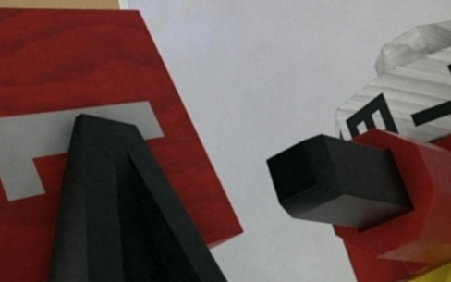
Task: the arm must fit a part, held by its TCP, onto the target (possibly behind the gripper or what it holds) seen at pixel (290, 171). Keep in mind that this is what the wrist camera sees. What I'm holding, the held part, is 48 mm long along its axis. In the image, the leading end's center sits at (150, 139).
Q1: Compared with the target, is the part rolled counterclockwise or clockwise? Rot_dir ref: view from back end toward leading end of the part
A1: counterclockwise
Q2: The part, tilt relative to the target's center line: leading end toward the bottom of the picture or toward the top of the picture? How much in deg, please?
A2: up, 14°
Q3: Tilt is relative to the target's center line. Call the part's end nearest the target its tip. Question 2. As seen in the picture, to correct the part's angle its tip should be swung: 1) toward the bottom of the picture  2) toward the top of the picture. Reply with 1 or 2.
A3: 1
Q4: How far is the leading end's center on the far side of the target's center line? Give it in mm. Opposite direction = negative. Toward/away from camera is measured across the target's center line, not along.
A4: 8.0
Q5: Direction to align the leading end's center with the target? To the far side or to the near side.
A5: near side
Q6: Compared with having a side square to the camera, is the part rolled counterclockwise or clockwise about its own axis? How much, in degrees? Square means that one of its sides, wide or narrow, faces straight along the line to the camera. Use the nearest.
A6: counterclockwise, 18°
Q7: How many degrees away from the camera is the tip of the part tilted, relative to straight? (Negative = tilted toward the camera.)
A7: 8°
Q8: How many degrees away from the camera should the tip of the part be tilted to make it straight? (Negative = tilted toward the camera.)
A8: -8°
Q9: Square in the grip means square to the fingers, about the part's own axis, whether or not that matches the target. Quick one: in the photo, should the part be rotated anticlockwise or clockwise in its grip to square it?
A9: It should be rotated clockwise in its grip.
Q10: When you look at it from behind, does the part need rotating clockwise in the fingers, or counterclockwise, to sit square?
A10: clockwise
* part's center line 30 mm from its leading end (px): (15, 162)
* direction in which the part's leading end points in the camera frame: [0.70, 0.00, 0.72]
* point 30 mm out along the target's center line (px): (175, 148)
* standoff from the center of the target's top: 28.1 mm
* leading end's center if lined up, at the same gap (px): (184, 149)
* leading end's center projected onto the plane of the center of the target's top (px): (256, 161)
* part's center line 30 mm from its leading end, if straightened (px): (3, 108)
